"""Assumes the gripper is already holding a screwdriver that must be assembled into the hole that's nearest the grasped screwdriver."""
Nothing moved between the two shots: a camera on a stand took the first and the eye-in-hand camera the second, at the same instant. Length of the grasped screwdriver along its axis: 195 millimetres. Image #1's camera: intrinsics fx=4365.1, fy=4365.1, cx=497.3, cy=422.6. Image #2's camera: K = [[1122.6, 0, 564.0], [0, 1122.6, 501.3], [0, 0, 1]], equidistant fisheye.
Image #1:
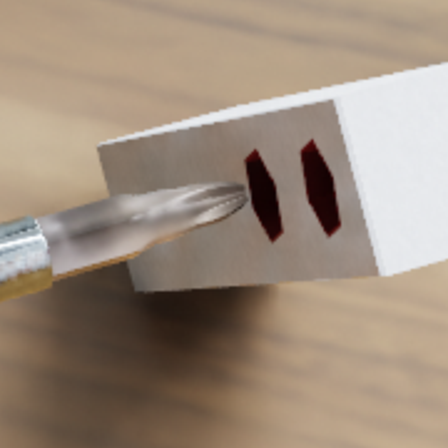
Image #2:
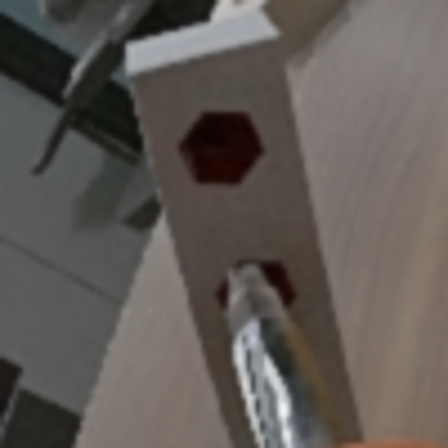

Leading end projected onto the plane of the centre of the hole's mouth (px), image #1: (274, 184)
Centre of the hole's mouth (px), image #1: (263, 196)
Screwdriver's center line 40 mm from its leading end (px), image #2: (292, 412)
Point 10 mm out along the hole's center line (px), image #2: (266, 325)
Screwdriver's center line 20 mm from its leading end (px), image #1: (77, 240)
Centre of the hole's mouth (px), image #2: (256, 294)
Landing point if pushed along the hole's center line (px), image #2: (239, 262)
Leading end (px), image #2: (242, 272)
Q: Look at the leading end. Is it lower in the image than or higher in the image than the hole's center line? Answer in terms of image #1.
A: Higher
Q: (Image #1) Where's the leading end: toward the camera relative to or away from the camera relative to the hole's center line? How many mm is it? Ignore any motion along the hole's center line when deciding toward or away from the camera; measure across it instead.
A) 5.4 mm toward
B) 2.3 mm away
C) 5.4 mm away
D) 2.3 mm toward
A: A
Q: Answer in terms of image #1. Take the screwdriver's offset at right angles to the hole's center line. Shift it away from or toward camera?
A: Away
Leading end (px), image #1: (243, 192)
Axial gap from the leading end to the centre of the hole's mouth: 3.7 mm
